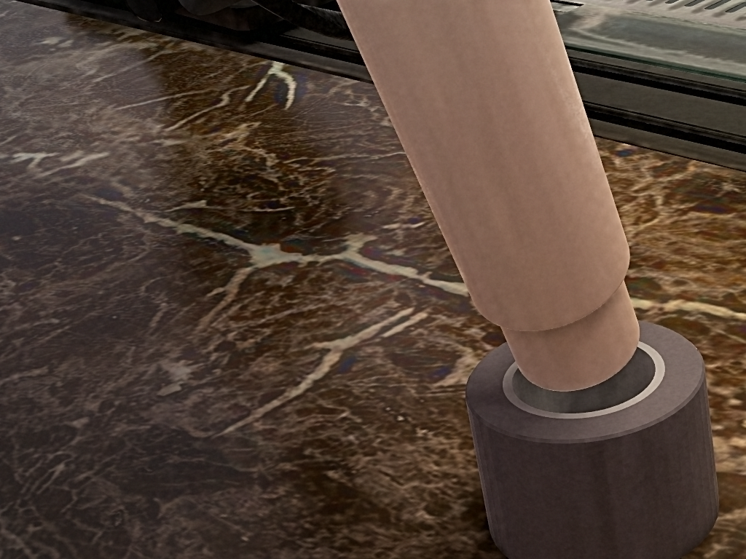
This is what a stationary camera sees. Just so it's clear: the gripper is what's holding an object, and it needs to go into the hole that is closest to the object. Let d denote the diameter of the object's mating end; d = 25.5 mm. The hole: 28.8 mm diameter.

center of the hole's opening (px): (583, 374)
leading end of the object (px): (578, 347)
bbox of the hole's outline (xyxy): [512, 339, 655, 413]
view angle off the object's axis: 46.9°
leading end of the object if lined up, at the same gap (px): (579, 347)
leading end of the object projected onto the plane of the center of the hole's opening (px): (582, 374)

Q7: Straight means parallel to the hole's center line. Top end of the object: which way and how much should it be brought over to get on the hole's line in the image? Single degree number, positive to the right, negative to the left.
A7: 9.3°

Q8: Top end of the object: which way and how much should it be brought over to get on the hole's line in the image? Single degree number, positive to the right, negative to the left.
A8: 9.3°

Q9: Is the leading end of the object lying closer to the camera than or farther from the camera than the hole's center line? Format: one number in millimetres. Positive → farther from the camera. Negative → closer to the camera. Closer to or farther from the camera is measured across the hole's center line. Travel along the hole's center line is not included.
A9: 0.2

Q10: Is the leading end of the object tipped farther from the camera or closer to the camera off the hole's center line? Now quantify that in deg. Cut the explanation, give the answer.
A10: farther, 14.6°

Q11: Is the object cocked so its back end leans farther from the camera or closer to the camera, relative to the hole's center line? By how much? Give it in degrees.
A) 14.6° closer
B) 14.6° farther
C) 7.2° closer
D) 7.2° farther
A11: A
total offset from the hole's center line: 0.2 mm
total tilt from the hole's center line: 17.2°
